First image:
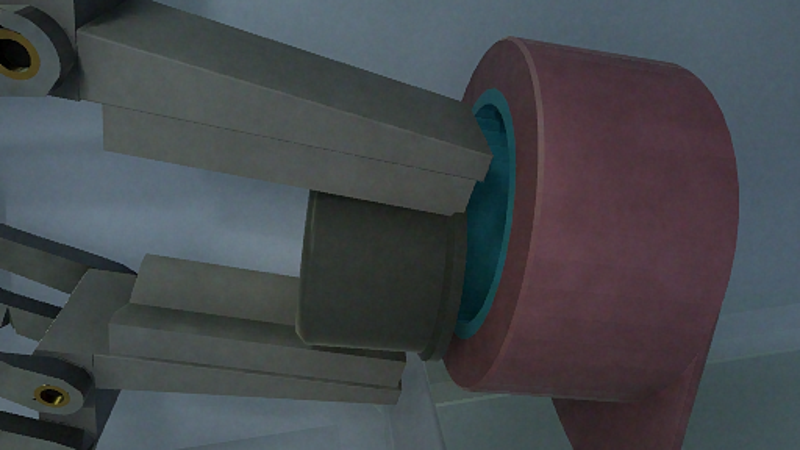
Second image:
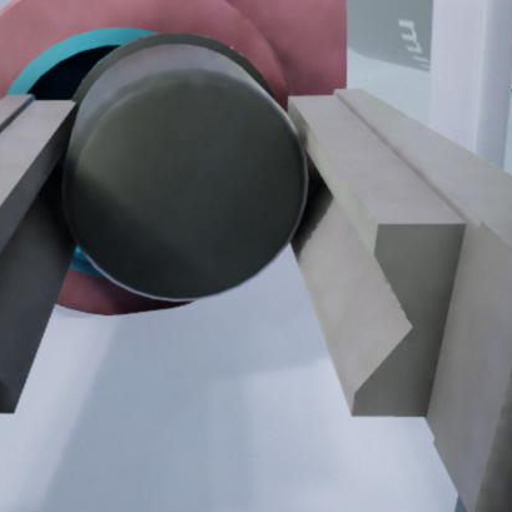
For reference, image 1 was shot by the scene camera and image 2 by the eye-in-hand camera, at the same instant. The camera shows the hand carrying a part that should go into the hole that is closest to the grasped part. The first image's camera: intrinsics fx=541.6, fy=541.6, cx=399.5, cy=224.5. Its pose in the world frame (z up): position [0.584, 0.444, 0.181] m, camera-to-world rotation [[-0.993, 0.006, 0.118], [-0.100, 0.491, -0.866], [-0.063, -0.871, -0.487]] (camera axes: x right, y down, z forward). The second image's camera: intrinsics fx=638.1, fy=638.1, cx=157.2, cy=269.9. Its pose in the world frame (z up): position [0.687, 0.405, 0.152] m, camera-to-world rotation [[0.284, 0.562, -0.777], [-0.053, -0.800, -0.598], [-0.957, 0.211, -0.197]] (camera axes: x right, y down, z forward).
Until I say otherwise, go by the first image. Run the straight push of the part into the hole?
Not yet. Move the part 10 mm up in the image. Then slide it straight in.
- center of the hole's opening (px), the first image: (470, 213)
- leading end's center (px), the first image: (440, 262)
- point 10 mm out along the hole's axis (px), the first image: (420, 207)
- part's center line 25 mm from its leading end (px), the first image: (310, 249)
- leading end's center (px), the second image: (173, 146)
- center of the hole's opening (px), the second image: (123, 164)
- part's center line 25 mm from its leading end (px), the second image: (186, 197)
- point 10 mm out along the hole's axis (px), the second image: (123, 183)
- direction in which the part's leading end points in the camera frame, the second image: [-0.06, -0.46, 0.89]
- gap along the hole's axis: 5 mm
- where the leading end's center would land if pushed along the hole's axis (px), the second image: (171, 138)
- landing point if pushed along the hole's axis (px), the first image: (463, 264)
